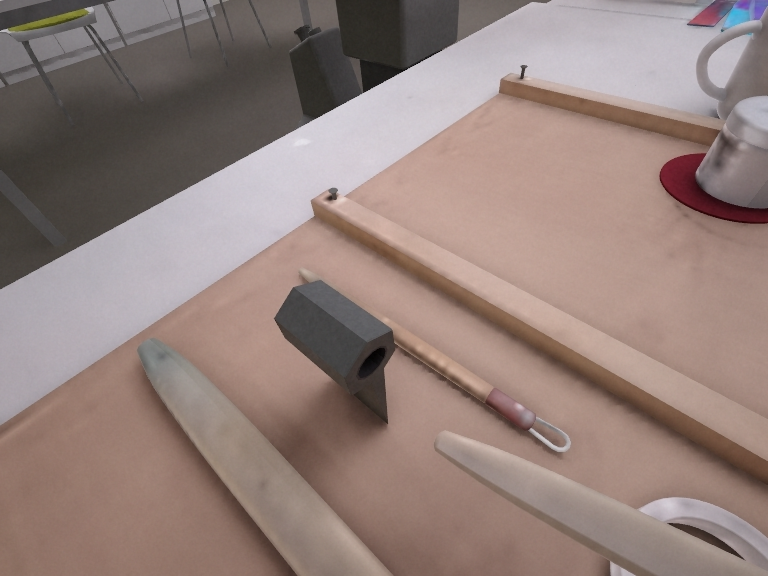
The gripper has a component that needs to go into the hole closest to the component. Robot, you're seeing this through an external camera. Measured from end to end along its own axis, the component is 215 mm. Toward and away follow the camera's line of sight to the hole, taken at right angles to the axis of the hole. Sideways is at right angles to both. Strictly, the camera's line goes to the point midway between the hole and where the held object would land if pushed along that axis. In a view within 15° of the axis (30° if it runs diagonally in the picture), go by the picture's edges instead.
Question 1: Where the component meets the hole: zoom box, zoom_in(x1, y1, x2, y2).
zoom_in(240, 206, 610, 576)
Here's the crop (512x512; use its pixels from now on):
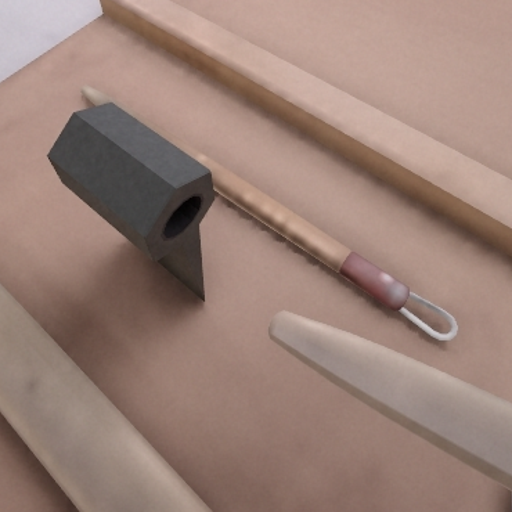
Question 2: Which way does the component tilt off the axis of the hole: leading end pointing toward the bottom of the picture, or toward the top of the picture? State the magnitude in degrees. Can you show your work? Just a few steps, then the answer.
Leading end at (272, 322)
30 mm back along its center line: (405, 390)
If it were straight, that would be at (391, 419)
The difference has a component of 31.4 px toward the top of the picture
At about 5.04 px/mm, that's 31.4 / 5.04 = 6.2 mm
Its tail end leans asin(6.2 / 30) = 12° that way, so its leading end points toward the bottom of the picture
So: 12 degrees down
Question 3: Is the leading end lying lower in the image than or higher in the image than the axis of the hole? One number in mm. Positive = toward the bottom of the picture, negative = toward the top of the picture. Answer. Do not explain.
6.7
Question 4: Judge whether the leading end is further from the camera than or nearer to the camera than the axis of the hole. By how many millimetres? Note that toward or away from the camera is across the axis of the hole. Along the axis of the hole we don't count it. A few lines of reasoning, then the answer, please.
Leading end at (272, 322), hole at (183, 216)
Gap along the axis ≈ 35.4 mm
Pushed straight in, it lands at (164, 234)
Its miss has a component of 4.3 px nearer to the camera
Scale that way ≈ 1.55 px/mm
Offset = 4.3 / 1.55 = 2.8 mm
So: 2.8 mm nearer
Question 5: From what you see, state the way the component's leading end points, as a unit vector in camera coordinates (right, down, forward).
[-0.83, -0.27, 0.49]
